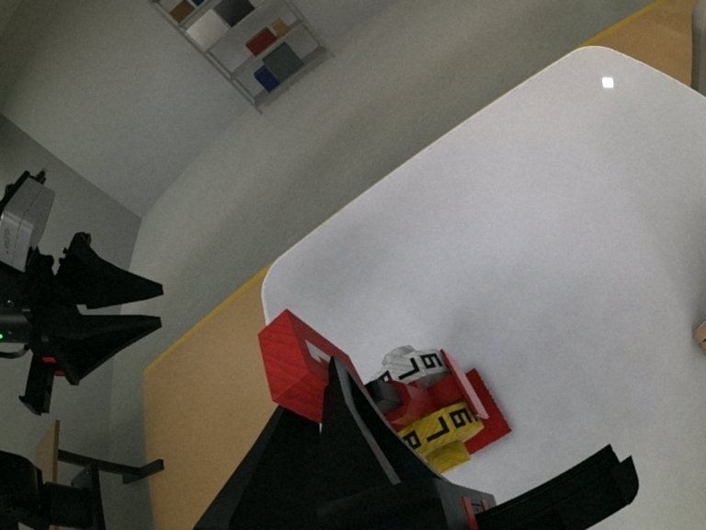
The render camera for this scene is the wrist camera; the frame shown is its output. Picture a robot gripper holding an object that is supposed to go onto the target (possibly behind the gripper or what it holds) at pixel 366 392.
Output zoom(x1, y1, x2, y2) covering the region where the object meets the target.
zoom(300, 340, 430, 470)
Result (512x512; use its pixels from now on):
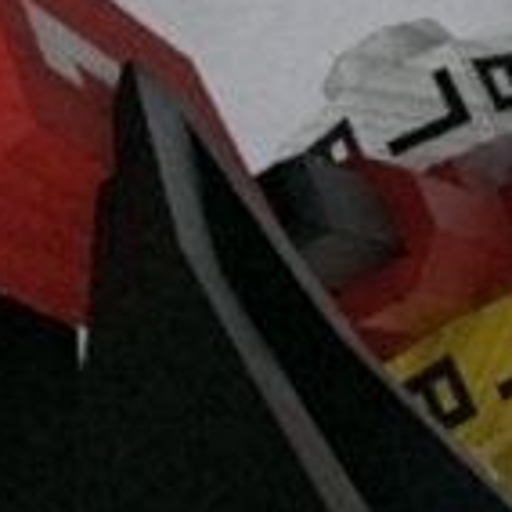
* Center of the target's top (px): (261, 205)
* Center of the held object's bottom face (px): (189, 208)
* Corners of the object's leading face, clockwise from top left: (88, 142), (192, 58), (311, 284), (187, 375)
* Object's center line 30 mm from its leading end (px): (33, 113)
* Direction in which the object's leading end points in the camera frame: [0.56, 0.60, 0.57]
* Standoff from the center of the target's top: 6.5 mm
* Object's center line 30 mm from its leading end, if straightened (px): (40, 161)
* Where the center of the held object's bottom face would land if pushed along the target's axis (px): (216, 216)
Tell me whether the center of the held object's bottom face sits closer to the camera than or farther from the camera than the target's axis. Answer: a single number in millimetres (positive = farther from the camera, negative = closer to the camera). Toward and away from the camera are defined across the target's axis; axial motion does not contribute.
6.0
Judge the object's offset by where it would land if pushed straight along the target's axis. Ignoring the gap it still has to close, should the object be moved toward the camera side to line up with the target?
Yes
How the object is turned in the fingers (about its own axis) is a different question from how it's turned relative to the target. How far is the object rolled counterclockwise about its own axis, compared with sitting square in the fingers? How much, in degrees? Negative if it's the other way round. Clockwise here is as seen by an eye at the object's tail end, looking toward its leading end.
13
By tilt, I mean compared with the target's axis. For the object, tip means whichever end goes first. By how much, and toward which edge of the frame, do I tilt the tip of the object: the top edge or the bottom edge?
9° toward the top edge
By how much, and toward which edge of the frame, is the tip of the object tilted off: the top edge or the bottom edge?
9° toward the bottom edge
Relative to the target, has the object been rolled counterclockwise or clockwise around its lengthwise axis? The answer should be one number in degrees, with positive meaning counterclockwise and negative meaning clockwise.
15
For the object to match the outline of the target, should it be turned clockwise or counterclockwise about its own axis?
Clockwise
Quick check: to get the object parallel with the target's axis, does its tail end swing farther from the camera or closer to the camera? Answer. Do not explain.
Closer
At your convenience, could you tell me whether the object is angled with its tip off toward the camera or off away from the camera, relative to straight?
Toward
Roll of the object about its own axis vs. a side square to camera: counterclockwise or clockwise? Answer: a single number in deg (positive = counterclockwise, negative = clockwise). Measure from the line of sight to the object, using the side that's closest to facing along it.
-27
